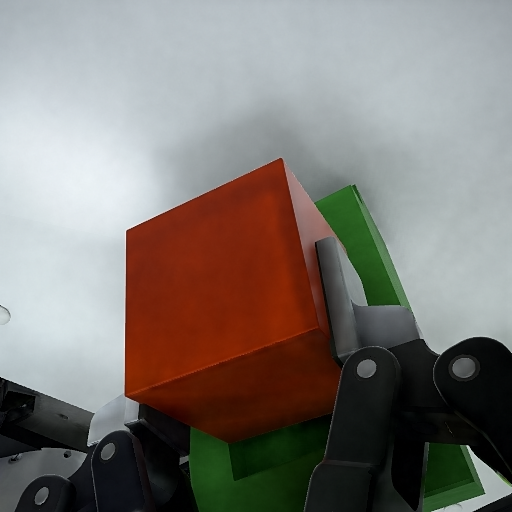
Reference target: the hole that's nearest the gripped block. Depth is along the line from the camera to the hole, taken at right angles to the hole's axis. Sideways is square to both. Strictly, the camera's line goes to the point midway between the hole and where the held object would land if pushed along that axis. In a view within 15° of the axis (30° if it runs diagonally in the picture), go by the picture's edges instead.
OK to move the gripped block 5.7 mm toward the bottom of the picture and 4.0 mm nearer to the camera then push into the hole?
Not yet. Roll the gripped block 4° anticlockwise, as seen from its back end. Then make that move, and slide it straight in.
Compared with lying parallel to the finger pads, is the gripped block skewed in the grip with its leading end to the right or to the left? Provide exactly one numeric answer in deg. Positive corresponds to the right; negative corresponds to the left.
+1
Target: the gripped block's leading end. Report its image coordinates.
(290, 342)
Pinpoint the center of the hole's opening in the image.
(292, 369)
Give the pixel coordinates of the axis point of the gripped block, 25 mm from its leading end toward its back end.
(253, 310)
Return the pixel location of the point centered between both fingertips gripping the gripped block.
(249, 289)
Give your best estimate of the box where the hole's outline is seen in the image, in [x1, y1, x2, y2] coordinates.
[210, 268, 399, 481]
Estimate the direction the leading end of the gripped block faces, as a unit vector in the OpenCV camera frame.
[0.46, 0.48, 0.75]
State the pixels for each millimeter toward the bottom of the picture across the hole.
3.2
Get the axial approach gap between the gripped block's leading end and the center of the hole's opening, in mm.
4.7 mm
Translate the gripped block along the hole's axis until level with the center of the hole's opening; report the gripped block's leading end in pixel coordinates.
(296, 348)
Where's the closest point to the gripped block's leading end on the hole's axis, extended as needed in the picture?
(286, 363)
